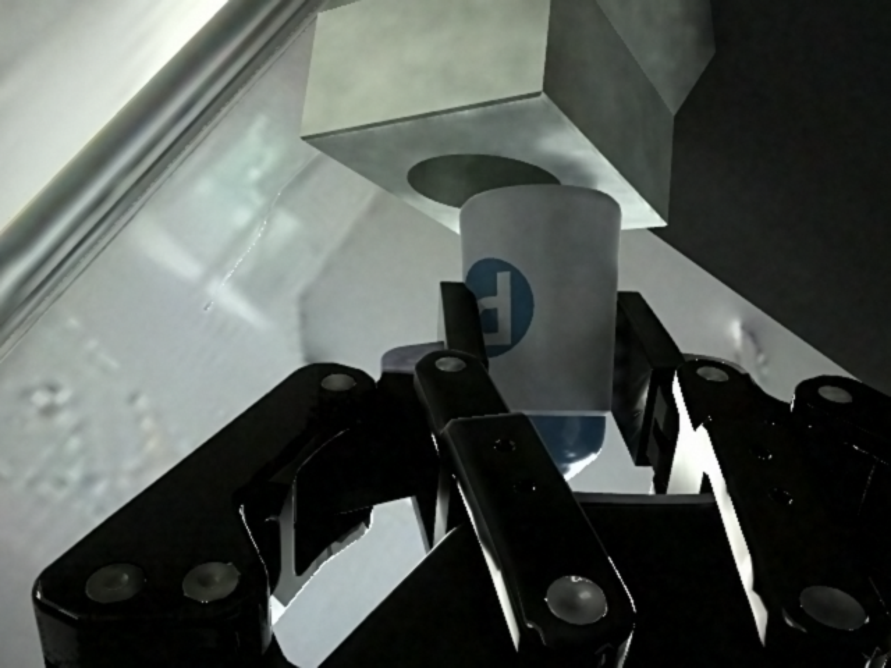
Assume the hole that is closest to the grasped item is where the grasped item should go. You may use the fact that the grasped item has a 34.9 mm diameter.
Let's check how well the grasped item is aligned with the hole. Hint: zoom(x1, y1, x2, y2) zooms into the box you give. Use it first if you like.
zoom(260, 0, 810, 550)
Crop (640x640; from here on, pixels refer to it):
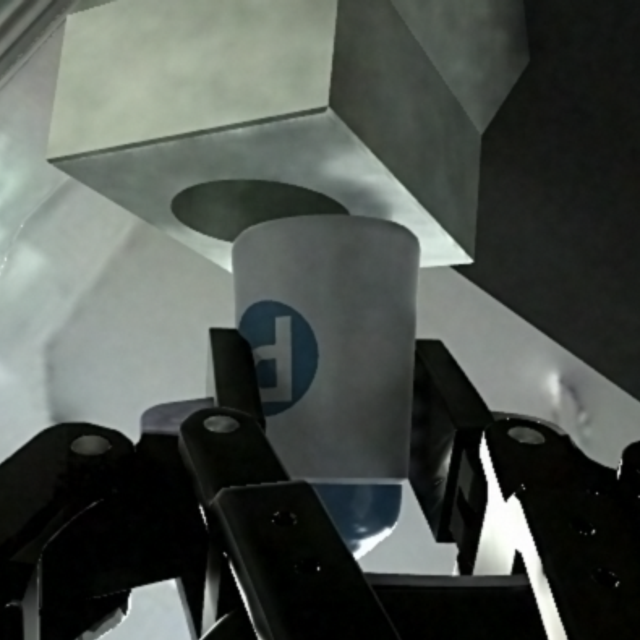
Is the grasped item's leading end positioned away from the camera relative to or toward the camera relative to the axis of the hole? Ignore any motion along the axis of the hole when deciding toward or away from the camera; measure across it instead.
toward
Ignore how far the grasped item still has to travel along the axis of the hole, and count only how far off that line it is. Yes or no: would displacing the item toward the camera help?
No
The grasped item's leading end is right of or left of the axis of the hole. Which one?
right
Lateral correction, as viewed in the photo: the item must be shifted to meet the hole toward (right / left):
Left
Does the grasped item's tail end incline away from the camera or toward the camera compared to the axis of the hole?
away
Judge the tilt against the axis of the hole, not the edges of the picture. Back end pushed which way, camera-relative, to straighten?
Toward the camera.
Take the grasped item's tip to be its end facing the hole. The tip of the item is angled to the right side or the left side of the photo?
It is angled to the left side.
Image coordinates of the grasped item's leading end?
(324, 236)
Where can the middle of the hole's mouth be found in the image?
(260, 216)
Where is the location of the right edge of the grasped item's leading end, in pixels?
(416, 236)
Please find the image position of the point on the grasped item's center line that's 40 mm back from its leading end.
(324, 450)
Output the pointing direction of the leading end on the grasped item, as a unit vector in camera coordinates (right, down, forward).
[0.01, -1.00, 0.09]
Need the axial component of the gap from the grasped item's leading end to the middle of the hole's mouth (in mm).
5.5 mm
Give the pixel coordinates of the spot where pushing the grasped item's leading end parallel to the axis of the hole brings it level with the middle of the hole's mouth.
(327, 208)
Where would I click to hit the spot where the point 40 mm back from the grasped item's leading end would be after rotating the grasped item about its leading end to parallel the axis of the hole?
(305, 448)
